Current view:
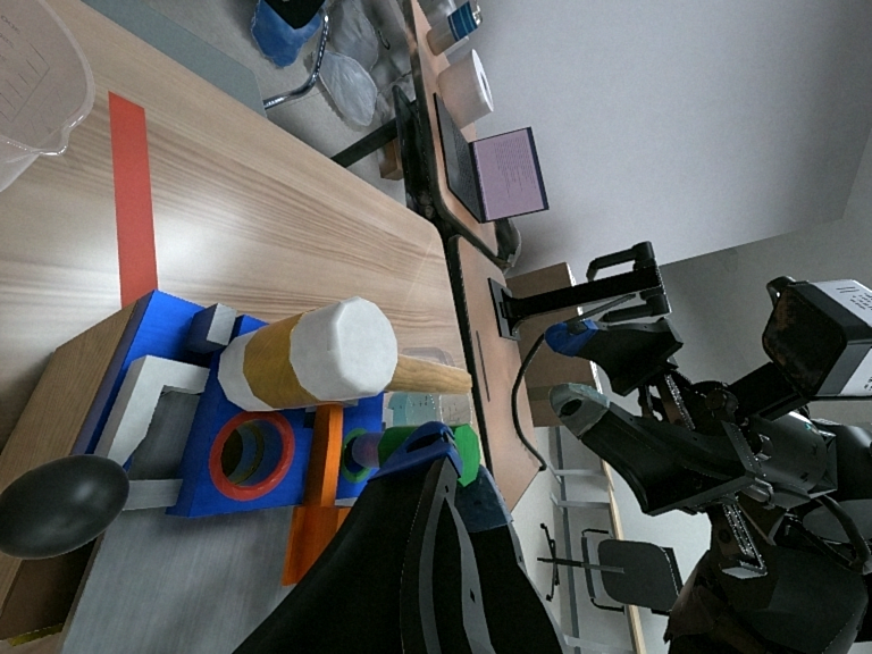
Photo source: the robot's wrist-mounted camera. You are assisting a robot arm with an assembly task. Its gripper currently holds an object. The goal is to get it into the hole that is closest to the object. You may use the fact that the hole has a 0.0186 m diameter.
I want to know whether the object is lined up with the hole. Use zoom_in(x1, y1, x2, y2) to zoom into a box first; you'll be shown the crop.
zoom_in(300, 390, 420, 510)
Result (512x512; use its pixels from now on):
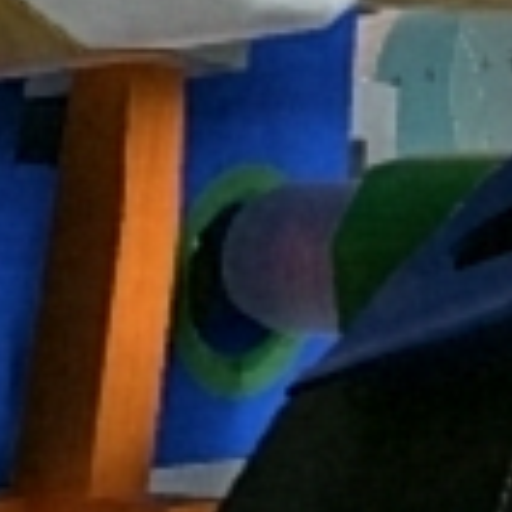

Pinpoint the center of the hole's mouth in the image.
[249, 278]

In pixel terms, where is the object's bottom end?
[268, 253]

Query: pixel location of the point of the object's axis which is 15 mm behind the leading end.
[353, 257]

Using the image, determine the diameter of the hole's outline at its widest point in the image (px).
172

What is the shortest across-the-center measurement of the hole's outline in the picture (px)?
110

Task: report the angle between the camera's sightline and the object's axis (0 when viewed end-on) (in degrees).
40

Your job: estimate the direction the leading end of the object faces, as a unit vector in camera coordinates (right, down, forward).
[-0.79, 0.20, 0.58]

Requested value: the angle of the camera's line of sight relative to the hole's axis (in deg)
47

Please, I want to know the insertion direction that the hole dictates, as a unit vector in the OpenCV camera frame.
[-0.86, 0.21, 0.46]

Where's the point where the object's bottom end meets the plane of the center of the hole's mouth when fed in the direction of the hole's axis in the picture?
[235, 254]

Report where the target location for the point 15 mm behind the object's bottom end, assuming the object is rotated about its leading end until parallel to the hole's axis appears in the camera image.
[365, 248]

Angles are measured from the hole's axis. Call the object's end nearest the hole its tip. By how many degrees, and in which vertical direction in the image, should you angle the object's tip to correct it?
3° down

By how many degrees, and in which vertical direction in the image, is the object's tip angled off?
3° up

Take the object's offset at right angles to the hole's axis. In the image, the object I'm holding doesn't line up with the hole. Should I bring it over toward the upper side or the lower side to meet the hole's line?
lower

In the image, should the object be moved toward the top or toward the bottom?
Bottom

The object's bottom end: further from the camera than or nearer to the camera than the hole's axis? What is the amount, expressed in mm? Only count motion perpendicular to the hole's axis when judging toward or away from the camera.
2.6 mm nearer

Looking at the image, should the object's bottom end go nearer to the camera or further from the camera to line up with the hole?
Further
